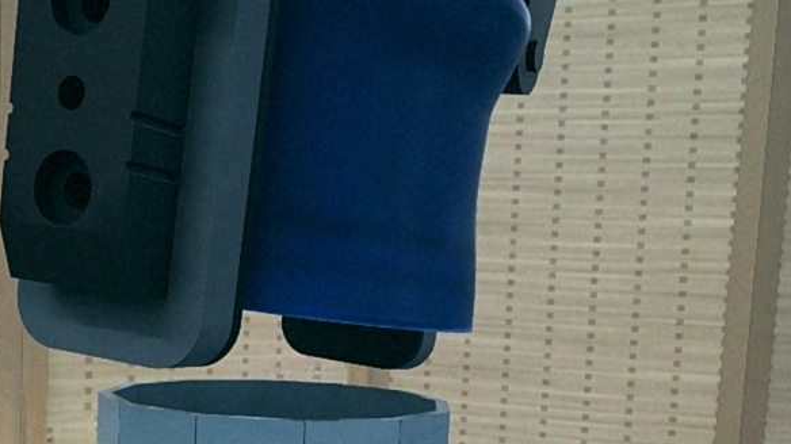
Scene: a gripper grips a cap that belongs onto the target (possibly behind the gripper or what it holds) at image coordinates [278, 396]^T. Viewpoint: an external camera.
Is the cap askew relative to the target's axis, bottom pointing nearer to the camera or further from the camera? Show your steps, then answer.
If it were straight, the cap would be seen about 89° from end-on
It's seen about 87° from end-on
Its back end leans 89 - 87 = 2° nearer to the camera, so its bottom points further from the camera
Answer: further

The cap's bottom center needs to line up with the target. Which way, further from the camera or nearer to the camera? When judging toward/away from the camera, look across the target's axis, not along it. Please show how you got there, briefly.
Bottom at (278, 304), target at (278, 396)
Gap along the axis ≈ 10.7 mm
Pushed straight on, it lands at (275, 391)
Its miss has a component of 4.6 px further from the camera
Scale that way ≈ 0.94 px/mm
Offset = 4.6 / 0.94 = 4.9 mm
Answer: nearer

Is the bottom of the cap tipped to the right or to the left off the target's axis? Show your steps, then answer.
Bottom at (278, 304)
30 mm back along its center line: (310, 49)
If it were straight, that would be at (288, 48)
The difference has a component of 21.5 px to the right
At about 8.56 px/mm, that's 21.5 / 8.56 = 2.5 mm
Its back end leans asin(2.5 / 30) = 5° that way, so its bottom points to the left
Answer: left
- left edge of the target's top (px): (101, 389)
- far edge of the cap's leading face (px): (279, 296)
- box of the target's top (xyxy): [102, 378, 449, 421]
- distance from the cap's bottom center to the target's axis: 5.0 mm
